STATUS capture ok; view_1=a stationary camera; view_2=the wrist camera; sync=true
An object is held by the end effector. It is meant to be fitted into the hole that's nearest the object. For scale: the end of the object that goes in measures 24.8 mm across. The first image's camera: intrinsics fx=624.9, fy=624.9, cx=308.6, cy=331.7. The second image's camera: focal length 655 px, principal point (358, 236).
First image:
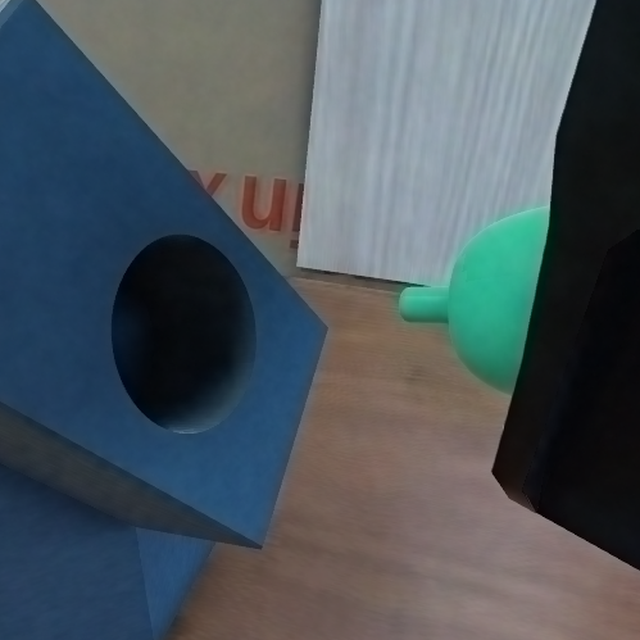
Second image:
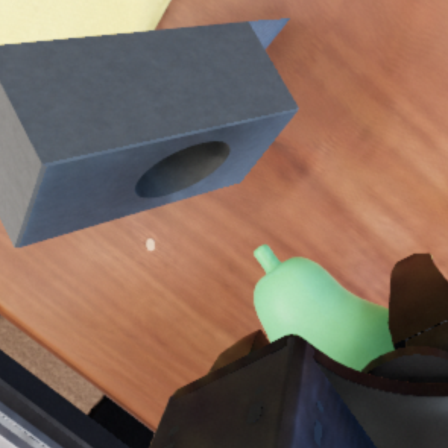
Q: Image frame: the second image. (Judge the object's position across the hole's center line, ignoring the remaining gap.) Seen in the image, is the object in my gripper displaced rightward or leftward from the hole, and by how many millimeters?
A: Rightward, 7 mm

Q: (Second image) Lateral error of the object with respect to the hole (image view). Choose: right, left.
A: Right

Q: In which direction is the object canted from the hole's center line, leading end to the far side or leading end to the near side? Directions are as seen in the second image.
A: near side

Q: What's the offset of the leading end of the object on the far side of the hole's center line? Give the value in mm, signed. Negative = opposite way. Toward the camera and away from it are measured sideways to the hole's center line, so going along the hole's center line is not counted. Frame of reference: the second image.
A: -2

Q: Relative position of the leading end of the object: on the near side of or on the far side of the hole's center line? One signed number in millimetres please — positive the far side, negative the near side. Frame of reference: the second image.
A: -2

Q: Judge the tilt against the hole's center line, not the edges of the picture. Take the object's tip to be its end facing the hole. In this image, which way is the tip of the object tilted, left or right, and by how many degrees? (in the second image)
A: Left, 6 degrees
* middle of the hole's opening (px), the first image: (193, 333)
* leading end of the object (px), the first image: (402, 304)
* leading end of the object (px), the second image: (259, 247)
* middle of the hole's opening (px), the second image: (183, 170)
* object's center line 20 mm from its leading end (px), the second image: (304, 310)
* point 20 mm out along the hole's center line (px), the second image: (219, 234)
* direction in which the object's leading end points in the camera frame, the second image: [-0.58, -0.81, 0.03]
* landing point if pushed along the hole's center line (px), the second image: (207, 155)
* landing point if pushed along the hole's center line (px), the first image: (228, 320)

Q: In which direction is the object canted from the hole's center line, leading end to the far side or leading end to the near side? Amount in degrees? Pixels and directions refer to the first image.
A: near side, 6°

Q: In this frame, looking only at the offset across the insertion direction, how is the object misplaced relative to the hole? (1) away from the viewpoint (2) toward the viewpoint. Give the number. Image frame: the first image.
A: 1

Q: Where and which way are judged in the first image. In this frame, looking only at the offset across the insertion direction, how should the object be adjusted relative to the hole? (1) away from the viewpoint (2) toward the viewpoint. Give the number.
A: 2
